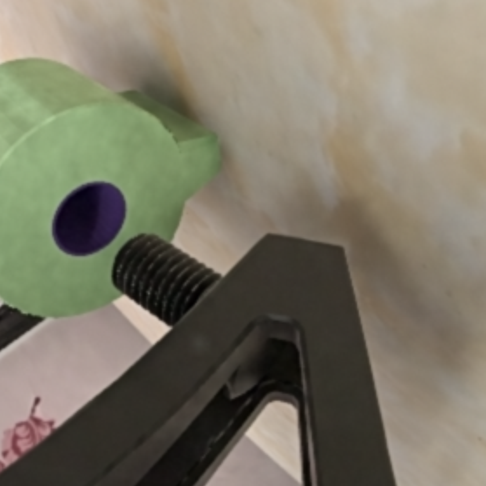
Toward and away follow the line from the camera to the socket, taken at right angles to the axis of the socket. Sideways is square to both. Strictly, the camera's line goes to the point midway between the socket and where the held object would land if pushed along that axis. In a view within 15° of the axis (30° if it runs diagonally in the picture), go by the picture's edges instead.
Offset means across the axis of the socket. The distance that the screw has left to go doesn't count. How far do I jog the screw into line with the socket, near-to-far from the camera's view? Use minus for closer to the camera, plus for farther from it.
-5 mm
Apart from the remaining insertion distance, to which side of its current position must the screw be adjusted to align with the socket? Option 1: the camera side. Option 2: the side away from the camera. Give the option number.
1
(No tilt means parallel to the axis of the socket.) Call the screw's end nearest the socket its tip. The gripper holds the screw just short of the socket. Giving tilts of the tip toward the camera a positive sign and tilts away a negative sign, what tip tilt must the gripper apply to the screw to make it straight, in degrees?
-11°
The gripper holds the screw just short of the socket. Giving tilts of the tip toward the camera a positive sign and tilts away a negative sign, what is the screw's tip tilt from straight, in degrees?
+11°
